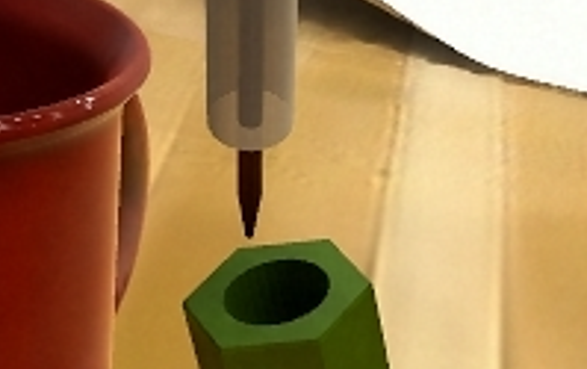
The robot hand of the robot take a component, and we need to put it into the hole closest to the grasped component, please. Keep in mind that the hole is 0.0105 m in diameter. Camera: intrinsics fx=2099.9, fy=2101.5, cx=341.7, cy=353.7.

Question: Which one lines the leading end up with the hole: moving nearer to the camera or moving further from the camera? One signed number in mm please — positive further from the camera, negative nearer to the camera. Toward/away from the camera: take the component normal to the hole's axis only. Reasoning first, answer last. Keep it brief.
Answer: Leading end at (249, 235), hole at (276, 291)
Gap along the axis ≈ 3.0 mm
Pushed straight in, it lands at (255, 259)
Its miss has a component of 36.0 px further from the camera
Scale that way ≈ 5.87 px/mm
Offset = 36.0 / 5.87 = 6.1 mm
Final answer: -6.1
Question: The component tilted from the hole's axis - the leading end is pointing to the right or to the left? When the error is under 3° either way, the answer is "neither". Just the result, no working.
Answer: left
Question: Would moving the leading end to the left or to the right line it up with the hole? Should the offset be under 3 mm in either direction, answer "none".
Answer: none
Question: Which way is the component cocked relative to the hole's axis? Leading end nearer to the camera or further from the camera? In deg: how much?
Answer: further, 15°
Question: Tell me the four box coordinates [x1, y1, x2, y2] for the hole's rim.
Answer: [223, 259, 329, 325]
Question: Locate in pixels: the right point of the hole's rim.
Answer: (329, 279)
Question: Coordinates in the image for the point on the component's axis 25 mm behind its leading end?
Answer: (250, 47)
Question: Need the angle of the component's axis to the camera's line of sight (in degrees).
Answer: 42°
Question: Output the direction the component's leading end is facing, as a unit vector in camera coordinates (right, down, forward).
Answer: [-0.04, 0.62, 0.78]
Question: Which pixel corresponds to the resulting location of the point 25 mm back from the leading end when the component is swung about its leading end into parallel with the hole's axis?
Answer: (196, 11)
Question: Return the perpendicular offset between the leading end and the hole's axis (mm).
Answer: 6.3 mm
